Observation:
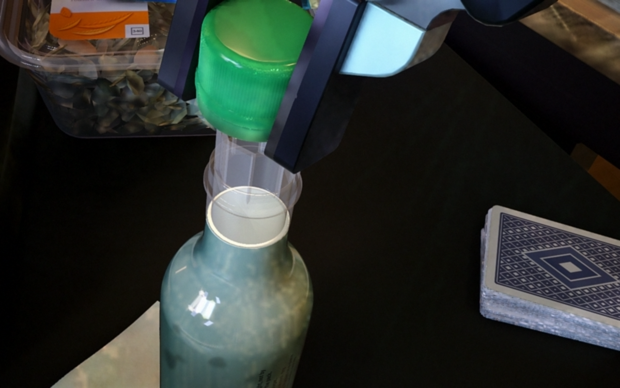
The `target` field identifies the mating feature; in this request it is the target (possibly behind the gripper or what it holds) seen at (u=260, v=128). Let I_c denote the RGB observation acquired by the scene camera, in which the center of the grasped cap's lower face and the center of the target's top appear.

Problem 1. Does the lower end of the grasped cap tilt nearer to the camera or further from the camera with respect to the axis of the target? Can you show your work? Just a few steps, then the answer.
If it were straight, the grasped cap would be seen about 52° from end-on
It's seen about 47° from end-on
Its back end leans 52 - 47 = 5° nearer to the camera, so its lower end points further from the camera
So: further

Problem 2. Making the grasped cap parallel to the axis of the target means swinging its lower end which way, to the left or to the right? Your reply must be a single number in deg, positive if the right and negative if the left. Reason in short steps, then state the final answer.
Lower end at (254, 101)
10 mm back along its center line: (259, 66)
If it were straight, that would be at (258, 63)
The difference has a component of 1.5 px to the right
At about 4.83 px/mm, that's 1.5 / 4.83 = 0.3 mm
Its back end leans asin(0.3 / 10) = 2° that way, so its lower end points to the left
So: +2

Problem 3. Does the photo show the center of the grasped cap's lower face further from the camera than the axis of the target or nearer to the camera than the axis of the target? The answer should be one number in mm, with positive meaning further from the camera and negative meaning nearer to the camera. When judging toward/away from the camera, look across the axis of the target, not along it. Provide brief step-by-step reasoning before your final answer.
Lower end at (254, 101), target at (260, 128)
Gap along the axis ≈ 13.7 mm
Pushed straight on, it lands at (248, 147)
Its miss has a component of 20.3 px nearer to the camera
Scale that way ≈ 2.79 px/mm
Offset = 20.3 / 2.79 = 7.3 mm
So: -7.3

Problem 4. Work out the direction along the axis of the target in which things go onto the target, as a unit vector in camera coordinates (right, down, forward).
[-0.15, 0.69, 0.71]

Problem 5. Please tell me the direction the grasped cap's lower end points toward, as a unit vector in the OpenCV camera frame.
[-0.18, 0.63, 0.76]
